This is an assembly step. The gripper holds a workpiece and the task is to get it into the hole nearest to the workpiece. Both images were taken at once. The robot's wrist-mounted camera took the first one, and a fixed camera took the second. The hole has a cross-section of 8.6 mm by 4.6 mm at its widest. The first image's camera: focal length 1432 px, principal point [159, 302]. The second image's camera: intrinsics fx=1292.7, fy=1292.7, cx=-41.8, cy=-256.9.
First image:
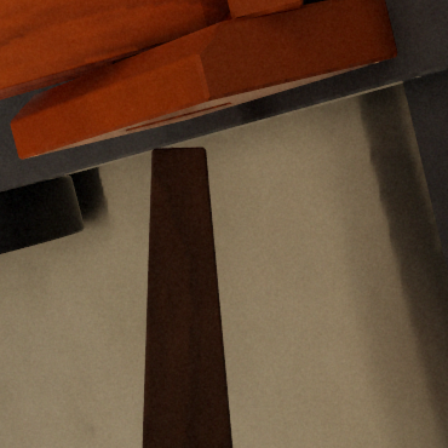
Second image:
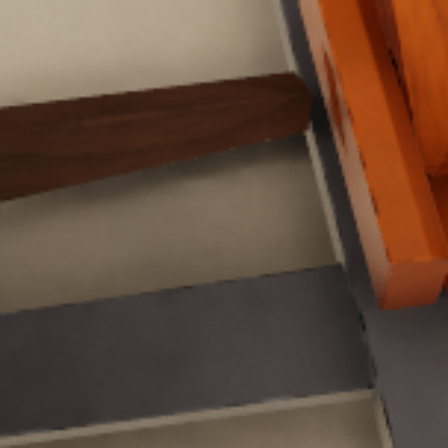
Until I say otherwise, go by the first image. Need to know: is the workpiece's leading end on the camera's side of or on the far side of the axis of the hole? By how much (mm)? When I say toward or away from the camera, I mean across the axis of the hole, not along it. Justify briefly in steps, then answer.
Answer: The first image: leading end at [179, 153], hole at [175, 116]
The second image: leading end at [302, 100], hole at [335, 98]
Let g be the gap along the axis, d the offset away from the first image's camera, and s the offset to the right in the first image
s ≈ -0.5 mm
In the first image it looks 3.3 mm out along the axis: 1.0 g + 0.03 d = 3.3
In the second image it looks -0.3 mm across the axis (down is positive): -0.62 d + 0.78 s = -0.3
Solving: g = 3.3 mm, d = -0.1 mm
So: Camera's side, 0.1 mm
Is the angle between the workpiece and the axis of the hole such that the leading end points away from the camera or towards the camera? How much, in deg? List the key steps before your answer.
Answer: If it were straight, the workpiece would be seen about 90° from end-on
It's seen about 73° from end-on
Its tail end leans 90 - 73 = 17° towards the camera, so its leading end points away from the camera
So: Away, 17 deg
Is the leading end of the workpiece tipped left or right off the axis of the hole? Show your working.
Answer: Leading end at [179, 153]
20 mm back along its center line: [185, 373]
If it were straight, that would be at [237, 365]
The difference has a component of 51.1 px left
At about 11.22 px/mm, that's 51.1 / 11.22 = 4.6 mm
Its tail end leans asin(4.6 / 20) = 13° that way, so its leading end points right
So: Right
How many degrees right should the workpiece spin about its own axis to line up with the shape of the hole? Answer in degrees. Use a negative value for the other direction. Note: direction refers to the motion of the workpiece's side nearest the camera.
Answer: -7
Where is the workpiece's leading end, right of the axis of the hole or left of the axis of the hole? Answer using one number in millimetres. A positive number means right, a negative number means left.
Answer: -0.5
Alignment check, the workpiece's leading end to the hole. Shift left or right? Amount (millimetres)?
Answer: Right, 0.5 mm
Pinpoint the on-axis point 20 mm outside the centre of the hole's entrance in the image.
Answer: [233, 329]
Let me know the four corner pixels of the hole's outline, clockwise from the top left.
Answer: [124, 129], [221, 102], [223, 103], [131, 129]
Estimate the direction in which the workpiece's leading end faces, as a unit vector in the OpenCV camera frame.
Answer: [-0.03, -0.98, 0.19]
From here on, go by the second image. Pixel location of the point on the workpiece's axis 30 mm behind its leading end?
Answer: [16, 151]
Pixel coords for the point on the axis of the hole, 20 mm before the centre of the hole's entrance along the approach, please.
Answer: [139, 133]
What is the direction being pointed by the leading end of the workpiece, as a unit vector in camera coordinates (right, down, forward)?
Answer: [0.97, -0.10, 0.22]
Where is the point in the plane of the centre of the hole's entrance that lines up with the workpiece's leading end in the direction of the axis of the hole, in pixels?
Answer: [335, 94]
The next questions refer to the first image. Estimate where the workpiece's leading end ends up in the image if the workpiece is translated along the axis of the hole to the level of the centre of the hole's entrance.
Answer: [169, 117]
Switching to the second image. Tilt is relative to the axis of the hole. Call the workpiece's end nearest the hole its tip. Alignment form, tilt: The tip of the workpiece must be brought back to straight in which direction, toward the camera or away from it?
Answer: The tip must be brought back 21° toward the camera.
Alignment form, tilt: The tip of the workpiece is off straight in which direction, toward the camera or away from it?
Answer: The tip is off straight by 21° away from the camera.
